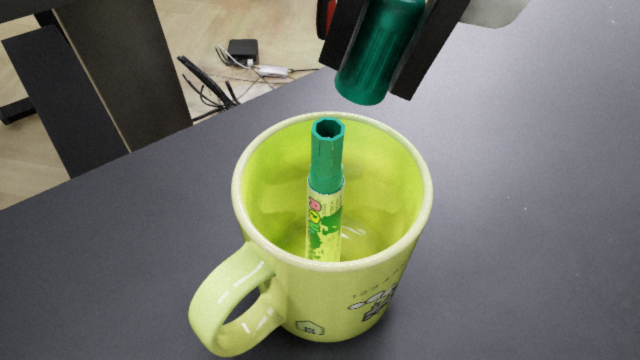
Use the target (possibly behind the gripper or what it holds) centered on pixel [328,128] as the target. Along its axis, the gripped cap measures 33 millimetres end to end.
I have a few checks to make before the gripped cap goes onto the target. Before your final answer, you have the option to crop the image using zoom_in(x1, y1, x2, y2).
zoom_in(270, 0, 490, 220)
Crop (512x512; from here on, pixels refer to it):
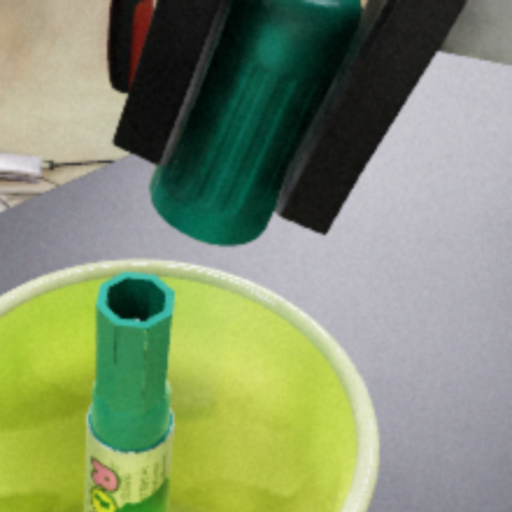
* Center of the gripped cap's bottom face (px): (208, 202)
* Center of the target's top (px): (135, 299)
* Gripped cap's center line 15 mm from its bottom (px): (247, 112)
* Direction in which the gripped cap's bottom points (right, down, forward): [-0.25, 0.56, 0.79]
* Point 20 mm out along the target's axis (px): (140, 198)
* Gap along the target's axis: 23.1 mm
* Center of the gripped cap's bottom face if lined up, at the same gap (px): (140, 180)
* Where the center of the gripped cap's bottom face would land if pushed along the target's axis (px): (194, 320)
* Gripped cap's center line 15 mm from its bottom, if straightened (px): (219, 105)
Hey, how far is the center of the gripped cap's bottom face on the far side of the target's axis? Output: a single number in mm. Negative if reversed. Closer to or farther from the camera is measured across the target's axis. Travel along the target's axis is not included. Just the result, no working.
-3.7
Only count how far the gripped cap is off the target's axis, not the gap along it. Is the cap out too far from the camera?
No
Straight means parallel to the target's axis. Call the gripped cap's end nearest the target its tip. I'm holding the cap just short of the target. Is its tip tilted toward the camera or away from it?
Away from the camera.
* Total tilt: 14 degrees
